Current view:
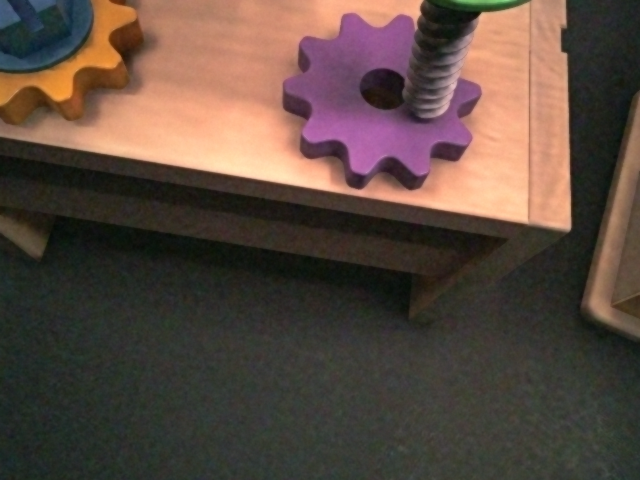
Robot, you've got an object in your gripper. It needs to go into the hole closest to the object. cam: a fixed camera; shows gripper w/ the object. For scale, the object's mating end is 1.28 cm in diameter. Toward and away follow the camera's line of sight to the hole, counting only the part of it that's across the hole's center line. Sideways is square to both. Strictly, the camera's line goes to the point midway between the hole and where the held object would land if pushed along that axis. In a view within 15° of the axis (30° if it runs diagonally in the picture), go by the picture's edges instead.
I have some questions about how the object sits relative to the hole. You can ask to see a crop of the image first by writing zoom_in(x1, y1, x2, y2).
zoom_in(310, 0, 540, 230)
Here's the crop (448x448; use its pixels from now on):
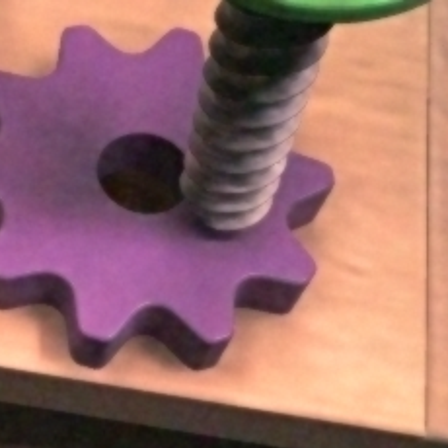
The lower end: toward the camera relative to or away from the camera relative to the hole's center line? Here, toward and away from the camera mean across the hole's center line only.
toward
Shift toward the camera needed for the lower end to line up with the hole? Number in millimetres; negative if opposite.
-1.1
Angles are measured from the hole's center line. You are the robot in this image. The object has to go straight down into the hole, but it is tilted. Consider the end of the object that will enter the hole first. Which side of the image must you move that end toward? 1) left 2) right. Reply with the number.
1
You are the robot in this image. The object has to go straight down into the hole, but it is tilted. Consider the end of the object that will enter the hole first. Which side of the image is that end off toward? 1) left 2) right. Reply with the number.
2
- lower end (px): [229, 198]
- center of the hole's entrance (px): [144, 172]
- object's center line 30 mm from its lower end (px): [279, 25]
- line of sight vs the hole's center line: 38°
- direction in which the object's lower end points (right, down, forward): [0.00, 0.39, 0.92]
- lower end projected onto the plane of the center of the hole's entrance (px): [225, 208]
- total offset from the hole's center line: 12.1 mm
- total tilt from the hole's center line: 5°
